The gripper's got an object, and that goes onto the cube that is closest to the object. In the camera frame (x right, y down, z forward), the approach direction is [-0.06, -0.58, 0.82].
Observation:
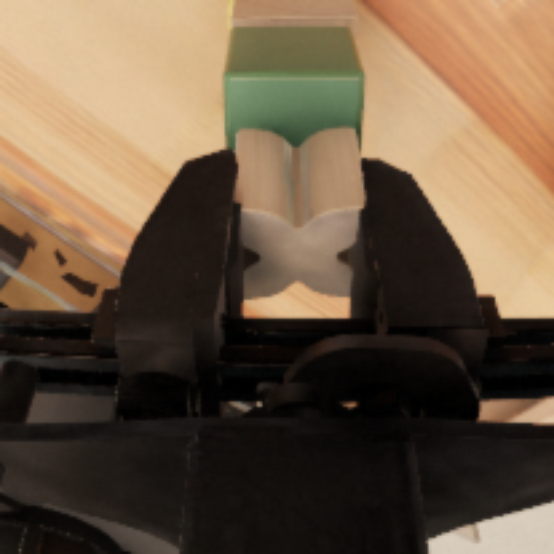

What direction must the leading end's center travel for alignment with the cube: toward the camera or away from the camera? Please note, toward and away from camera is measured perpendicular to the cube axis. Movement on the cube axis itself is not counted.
Toward
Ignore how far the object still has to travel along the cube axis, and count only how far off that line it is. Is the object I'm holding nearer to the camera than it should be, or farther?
It's farther than it should be.
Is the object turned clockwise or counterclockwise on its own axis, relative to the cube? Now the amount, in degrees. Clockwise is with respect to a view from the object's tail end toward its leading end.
Counterclockwise, 1°
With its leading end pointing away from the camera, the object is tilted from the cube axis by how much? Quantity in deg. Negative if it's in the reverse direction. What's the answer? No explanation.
-8
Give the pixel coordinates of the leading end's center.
[295, 173]
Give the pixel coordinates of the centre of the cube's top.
[293, 137]
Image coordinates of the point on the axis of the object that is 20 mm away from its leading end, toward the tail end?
[297, 240]
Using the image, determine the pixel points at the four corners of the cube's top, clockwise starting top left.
[221, 74], [366, 73], [359, 194], [227, 196]
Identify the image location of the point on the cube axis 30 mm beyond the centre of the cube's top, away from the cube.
[298, 221]
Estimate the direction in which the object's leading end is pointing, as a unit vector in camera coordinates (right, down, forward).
[-0.04, -0.68, 0.73]
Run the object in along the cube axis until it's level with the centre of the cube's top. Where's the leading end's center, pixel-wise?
[294, 166]
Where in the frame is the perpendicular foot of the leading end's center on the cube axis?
[294, 143]
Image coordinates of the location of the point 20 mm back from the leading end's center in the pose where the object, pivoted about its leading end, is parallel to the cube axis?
[298, 229]
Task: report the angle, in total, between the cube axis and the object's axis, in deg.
8°
